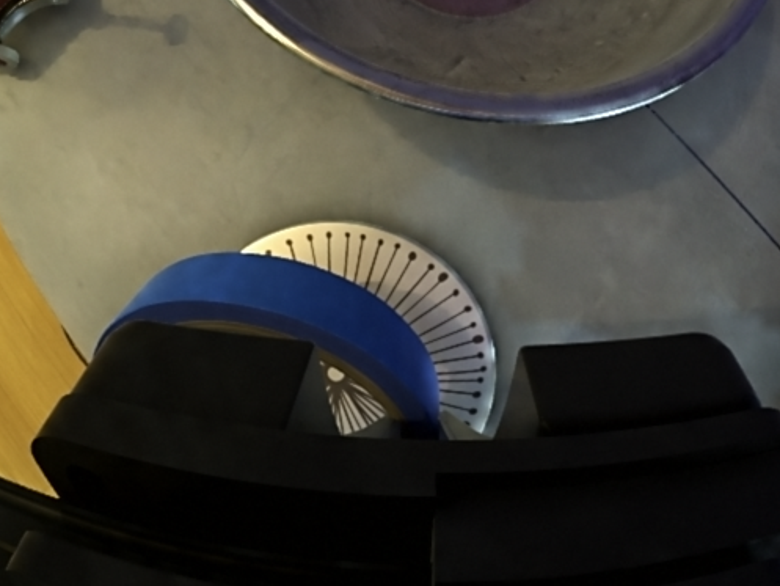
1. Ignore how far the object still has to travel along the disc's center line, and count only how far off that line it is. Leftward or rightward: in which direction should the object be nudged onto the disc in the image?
Rightward
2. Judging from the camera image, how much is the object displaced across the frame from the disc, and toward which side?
16 mm toward the left
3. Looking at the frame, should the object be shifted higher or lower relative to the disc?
Higher
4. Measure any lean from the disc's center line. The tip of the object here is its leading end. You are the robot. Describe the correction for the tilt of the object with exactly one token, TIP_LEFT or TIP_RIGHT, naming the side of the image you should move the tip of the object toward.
TIP_LEFT
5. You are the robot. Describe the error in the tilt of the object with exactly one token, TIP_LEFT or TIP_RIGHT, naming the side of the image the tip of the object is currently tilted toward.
TIP_RIGHT
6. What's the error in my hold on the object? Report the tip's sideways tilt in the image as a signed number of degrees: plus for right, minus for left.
4°
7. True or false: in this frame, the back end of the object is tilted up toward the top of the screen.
False
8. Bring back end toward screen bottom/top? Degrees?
Toward screen top, 28°
